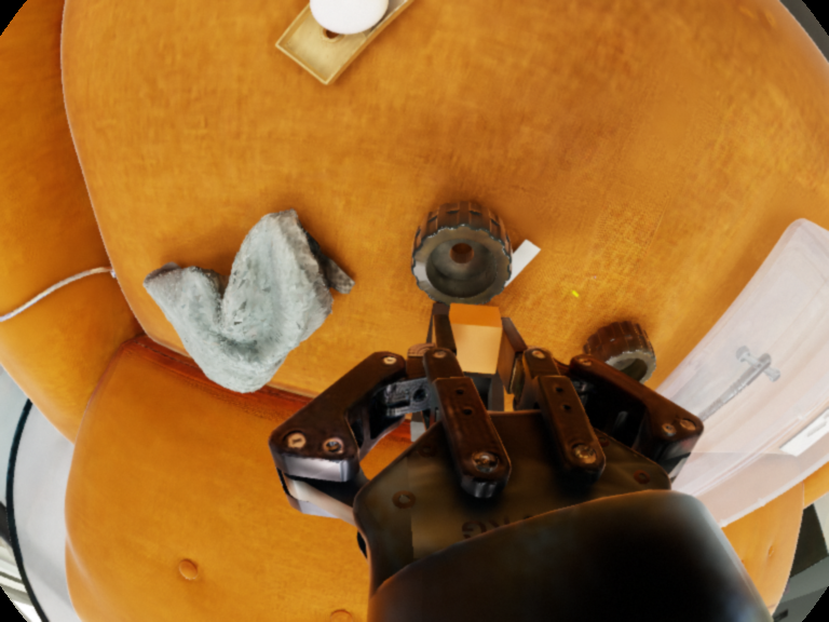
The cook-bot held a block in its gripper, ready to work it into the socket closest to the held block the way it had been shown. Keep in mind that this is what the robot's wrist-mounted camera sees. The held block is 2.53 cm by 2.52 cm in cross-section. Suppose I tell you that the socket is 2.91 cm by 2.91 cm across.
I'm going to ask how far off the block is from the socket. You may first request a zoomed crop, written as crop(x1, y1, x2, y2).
crop(380, 310, 540, 470)
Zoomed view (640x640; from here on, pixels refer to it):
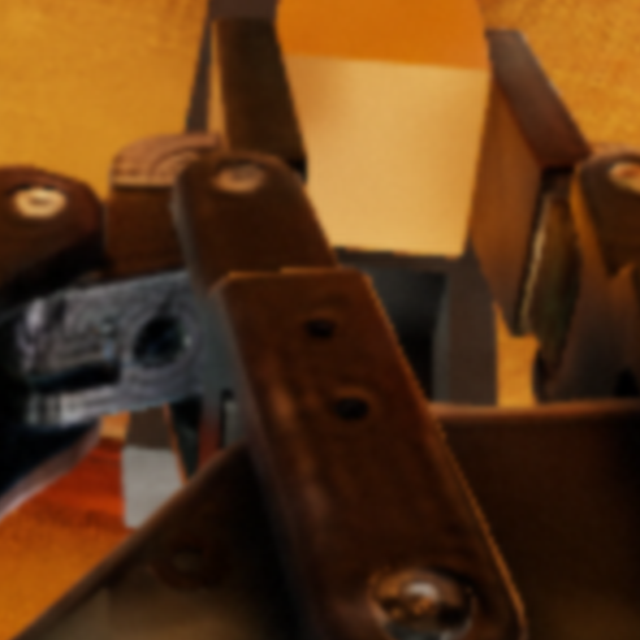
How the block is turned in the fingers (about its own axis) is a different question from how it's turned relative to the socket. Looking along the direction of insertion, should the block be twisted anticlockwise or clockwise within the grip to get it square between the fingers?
anticlockwise
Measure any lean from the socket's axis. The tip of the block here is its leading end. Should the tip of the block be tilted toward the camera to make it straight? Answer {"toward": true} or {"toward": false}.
{"toward": false}
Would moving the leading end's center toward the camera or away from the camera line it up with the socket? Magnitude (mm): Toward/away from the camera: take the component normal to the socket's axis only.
Toward, 5.9 mm
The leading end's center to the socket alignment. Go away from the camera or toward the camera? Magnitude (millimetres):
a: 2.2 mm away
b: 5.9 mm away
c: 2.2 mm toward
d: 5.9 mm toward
d
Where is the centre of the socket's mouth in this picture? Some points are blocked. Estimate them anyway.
(344,343)
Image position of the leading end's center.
(360,197)
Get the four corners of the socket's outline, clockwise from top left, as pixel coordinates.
(250,255), (448,273), (448,438), (228,418)
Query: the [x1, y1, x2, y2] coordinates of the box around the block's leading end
[256, 142, 462, 258]
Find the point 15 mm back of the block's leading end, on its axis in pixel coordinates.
(373,93)
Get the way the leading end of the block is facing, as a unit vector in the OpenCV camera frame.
[-0.03, 0.92, 0.39]
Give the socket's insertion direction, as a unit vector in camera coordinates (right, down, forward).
[0.01, 0.79, 0.62]
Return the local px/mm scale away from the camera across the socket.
5.6
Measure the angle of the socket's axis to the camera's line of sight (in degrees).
38.3°
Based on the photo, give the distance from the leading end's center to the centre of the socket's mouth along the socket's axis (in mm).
23.1 mm
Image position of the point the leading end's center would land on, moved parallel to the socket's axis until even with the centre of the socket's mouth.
(344,310)
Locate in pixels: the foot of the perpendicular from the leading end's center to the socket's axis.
(361,231)
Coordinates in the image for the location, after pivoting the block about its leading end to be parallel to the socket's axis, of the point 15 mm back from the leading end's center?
(372,111)
